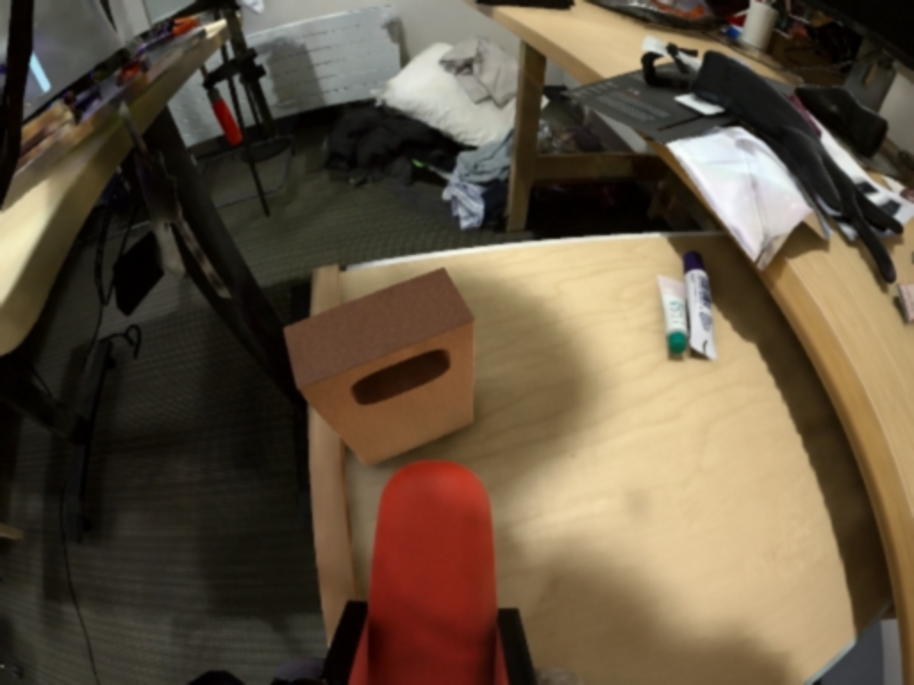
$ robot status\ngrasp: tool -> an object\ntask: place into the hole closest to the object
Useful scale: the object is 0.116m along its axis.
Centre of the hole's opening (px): (402, 378)
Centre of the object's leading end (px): (436, 461)
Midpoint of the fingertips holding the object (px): (433, 626)
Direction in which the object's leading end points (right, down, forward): [0.02, -0.92, 0.40]
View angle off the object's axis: 84 degrees
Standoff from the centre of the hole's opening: 30 mm
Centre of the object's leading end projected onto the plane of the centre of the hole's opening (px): (403, 384)

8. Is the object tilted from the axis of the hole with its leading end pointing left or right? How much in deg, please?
26 degrees right

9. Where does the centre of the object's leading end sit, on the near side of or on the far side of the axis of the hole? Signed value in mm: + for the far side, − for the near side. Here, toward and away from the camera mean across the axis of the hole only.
5

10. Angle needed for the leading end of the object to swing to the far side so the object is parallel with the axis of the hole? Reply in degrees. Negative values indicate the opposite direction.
8

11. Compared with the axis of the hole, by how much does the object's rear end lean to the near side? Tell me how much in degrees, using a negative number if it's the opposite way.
-8
